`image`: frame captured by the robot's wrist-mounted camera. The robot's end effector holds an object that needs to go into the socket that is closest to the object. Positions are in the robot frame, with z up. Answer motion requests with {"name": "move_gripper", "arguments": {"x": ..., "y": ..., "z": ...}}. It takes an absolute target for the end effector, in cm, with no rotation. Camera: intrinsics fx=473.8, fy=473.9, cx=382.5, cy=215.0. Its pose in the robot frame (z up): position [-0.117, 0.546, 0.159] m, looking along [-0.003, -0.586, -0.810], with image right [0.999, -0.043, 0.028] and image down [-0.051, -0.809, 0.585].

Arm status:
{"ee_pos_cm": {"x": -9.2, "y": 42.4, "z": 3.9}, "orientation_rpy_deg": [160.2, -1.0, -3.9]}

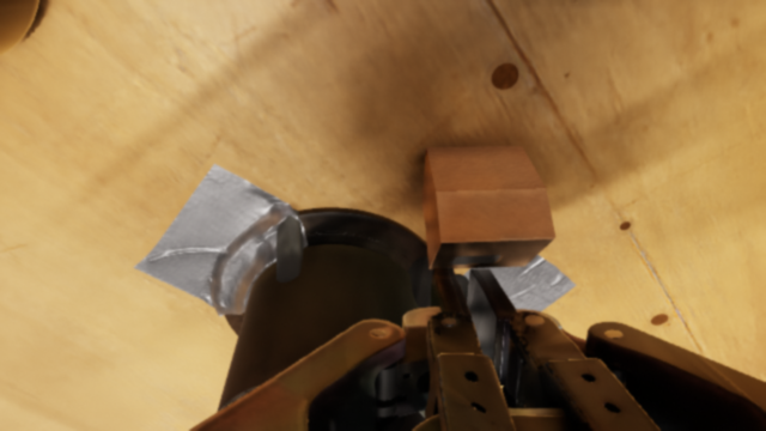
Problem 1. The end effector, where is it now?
{"x": -9.2, "y": 42.4, "z": 3.9}
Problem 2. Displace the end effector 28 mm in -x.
{"name": "move_gripper", "arguments": {"x": -12.0, "y": 42.4, "z": 3.9}}
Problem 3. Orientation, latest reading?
[160.2, -1.0, -3.9]
